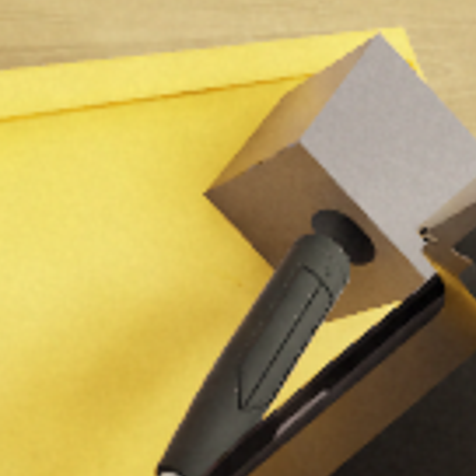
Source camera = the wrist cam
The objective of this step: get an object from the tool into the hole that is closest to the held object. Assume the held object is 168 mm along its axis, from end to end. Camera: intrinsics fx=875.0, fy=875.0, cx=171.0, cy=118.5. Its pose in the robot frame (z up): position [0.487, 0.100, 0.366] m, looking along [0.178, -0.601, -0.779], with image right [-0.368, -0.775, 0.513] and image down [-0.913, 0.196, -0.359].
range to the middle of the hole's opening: 26.0 cm
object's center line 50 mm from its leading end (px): (244, 379)
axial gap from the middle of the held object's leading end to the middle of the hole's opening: 8.7 mm
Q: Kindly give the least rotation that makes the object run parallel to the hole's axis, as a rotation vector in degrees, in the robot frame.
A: [-5, -3, 3]
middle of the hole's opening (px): (342, 237)
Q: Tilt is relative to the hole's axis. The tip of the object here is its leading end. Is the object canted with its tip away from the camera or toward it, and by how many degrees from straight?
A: Tip away from the camera, 7°
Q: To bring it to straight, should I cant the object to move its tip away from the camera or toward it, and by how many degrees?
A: Tip toward the camera, 7°
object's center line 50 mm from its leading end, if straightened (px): (239, 391)
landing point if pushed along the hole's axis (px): (338, 234)
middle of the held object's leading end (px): (325, 255)
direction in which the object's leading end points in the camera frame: [0.52, -0.50, 0.70]
